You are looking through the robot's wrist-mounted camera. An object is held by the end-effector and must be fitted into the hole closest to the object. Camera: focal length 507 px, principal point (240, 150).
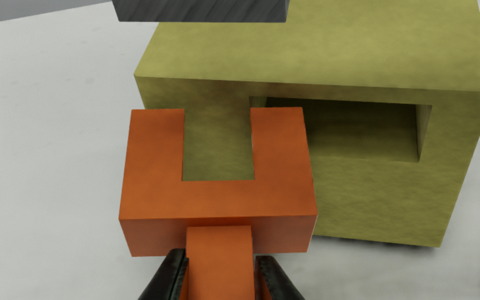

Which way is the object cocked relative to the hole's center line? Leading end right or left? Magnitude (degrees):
Left, 13°
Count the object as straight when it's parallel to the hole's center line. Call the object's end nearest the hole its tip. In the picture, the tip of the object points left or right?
left
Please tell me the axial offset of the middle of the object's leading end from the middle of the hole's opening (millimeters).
8 mm
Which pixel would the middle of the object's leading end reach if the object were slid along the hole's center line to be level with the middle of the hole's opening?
(223, 112)
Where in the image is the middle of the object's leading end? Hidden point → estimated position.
(217, 131)
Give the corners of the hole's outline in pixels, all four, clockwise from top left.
(248, 95), (432, 105), (418, 162), (255, 151)
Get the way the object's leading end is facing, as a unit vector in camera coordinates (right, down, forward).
[-0.04, -0.80, 0.60]
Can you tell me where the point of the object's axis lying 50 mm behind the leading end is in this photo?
(220, 294)
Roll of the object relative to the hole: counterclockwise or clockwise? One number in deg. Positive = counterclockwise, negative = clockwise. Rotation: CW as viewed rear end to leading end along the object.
-7
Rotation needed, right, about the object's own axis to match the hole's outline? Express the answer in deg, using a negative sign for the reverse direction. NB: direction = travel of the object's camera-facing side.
-7
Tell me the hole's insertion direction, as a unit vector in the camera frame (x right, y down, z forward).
[0.18, -0.74, 0.65]
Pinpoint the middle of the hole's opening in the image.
(335, 130)
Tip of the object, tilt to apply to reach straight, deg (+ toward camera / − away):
-4°
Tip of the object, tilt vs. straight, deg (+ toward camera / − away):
4°
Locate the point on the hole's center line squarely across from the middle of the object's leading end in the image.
(334, 149)
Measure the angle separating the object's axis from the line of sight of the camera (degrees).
51°
